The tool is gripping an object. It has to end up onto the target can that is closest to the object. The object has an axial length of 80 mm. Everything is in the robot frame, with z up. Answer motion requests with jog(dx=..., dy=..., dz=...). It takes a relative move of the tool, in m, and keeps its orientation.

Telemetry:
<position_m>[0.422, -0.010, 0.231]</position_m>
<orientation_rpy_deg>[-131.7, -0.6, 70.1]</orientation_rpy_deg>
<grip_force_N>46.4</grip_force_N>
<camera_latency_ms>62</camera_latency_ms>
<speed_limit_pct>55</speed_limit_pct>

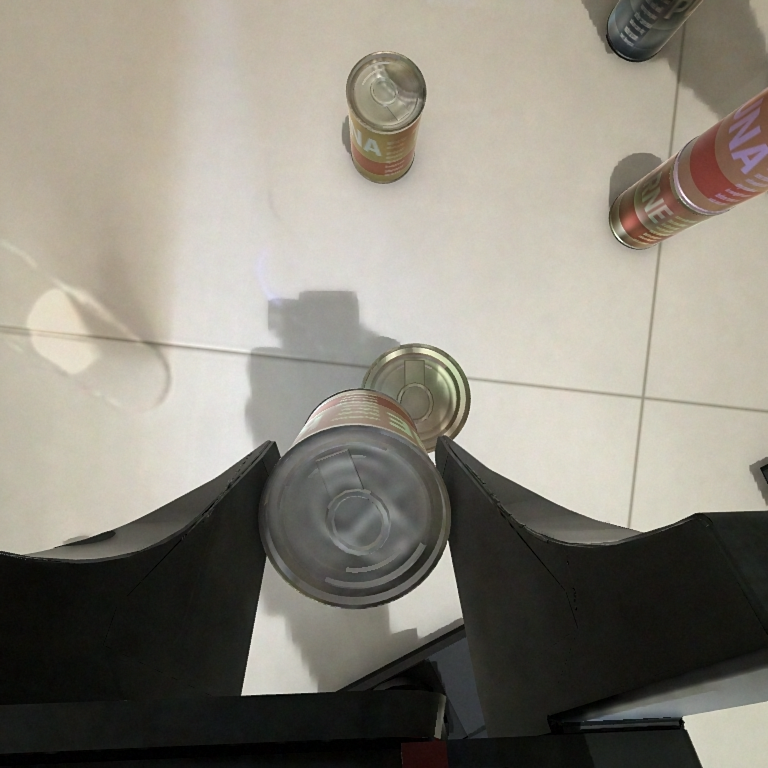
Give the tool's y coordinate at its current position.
-0.010 m
